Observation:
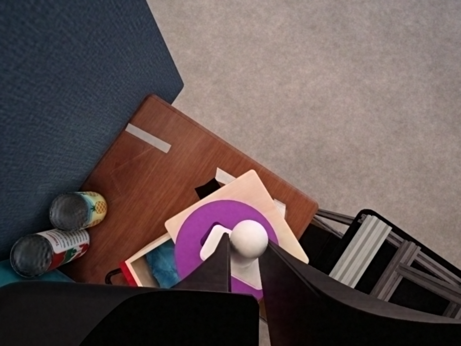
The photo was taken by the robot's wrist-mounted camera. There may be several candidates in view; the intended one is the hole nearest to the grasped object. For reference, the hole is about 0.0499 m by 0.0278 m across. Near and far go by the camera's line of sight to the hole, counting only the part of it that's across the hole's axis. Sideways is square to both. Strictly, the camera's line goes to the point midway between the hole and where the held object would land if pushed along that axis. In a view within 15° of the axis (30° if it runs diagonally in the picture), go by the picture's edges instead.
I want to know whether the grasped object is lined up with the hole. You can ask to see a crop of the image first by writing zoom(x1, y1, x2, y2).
zoom(160, 186, 320, 346)
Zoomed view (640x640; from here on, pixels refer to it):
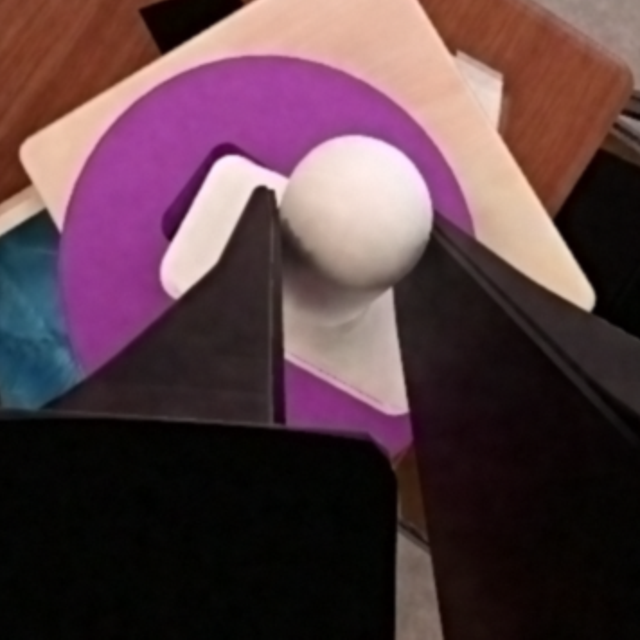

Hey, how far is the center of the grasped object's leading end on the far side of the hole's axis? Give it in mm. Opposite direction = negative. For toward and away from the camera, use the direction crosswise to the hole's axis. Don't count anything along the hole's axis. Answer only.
-16.6

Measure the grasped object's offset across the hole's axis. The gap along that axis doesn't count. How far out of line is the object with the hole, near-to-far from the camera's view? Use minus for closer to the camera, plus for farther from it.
-16.6 mm

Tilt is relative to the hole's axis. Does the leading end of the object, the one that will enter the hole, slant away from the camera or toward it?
away

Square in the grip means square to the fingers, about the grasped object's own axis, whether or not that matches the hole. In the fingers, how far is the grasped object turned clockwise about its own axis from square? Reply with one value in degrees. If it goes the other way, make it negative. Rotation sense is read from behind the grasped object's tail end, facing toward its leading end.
22.5

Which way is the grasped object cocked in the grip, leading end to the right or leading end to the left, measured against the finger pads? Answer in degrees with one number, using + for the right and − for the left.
-1.9

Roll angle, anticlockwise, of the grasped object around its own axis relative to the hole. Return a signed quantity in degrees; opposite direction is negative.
7.8

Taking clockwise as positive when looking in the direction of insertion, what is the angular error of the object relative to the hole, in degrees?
-7.8°
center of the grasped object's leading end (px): (306, 281)
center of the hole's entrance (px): (275, 241)
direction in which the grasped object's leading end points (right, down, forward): [-0.12, 0.54, 0.83]
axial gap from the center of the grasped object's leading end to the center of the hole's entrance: 41.3 mm
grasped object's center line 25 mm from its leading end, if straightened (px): (331, 239)
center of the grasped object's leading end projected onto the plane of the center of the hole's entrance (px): (277, 329)
